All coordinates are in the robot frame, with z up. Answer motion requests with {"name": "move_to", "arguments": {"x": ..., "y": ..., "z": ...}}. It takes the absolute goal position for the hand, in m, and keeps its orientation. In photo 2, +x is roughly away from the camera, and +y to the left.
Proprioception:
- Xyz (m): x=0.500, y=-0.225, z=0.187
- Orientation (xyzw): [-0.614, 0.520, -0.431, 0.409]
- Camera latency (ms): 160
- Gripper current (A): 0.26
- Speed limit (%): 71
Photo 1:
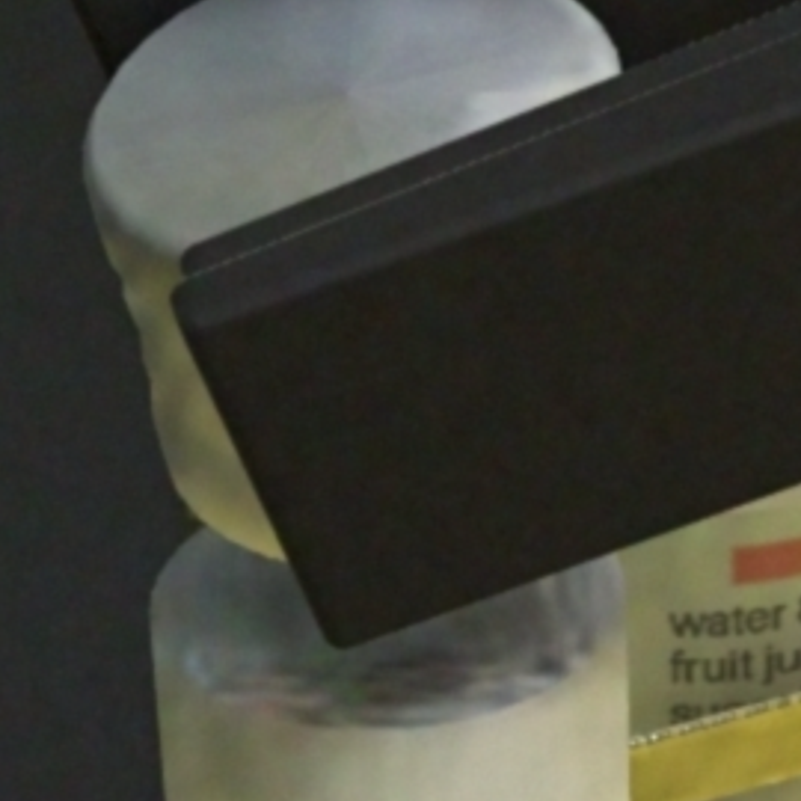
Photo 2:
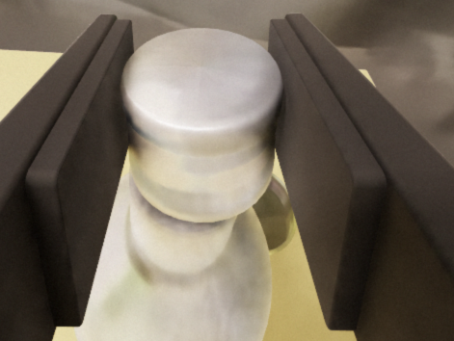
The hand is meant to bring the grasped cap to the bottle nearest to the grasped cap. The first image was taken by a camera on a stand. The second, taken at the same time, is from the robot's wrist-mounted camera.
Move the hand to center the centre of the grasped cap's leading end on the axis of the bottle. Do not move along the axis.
{"name": "move_to", "arguments": {"x": 0.503, "y": -0.223, "z": 0.187}}
